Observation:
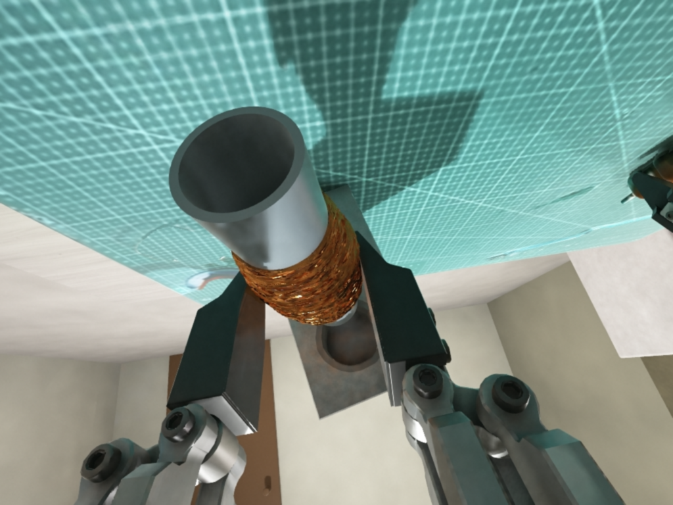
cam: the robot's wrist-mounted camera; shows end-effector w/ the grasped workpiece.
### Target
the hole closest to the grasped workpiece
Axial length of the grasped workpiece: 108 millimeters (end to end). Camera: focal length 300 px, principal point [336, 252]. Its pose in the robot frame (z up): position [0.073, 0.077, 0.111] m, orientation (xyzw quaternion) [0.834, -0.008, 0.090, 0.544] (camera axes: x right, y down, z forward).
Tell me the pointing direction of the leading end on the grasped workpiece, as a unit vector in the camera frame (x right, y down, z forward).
[0.14, 0.38, 0.91]
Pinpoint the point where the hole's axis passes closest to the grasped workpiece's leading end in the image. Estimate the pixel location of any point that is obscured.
[349, 332]
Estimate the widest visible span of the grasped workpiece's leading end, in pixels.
50 px
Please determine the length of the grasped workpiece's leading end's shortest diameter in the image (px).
47 px
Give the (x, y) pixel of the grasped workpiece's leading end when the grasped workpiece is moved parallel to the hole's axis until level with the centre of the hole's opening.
[334, 303]
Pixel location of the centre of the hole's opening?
[350, 334]
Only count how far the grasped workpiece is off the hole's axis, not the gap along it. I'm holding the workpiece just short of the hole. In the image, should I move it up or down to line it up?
down
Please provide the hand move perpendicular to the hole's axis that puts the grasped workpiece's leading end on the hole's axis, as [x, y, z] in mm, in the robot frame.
[5.6, 0.9, 16.5]
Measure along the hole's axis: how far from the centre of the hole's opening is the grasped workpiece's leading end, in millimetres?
Hard to tell from nearly end-on: about 0 to 8 mm. A side view would help.
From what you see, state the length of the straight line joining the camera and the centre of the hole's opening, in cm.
15.6 cm
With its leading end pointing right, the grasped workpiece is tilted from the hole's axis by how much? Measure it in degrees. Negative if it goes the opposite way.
+4
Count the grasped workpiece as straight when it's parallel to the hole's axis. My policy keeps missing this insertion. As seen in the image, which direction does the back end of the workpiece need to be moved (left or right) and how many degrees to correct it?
Right, 4 degrees
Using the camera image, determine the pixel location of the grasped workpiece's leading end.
[333, 301]
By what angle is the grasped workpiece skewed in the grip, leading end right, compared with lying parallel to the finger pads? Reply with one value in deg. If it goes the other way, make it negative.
+2
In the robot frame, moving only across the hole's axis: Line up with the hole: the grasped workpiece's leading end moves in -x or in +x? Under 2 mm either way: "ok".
+x
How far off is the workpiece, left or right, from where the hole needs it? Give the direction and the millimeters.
8.3 mm left
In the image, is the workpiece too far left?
Yes
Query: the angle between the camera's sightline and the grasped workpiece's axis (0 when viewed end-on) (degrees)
16°
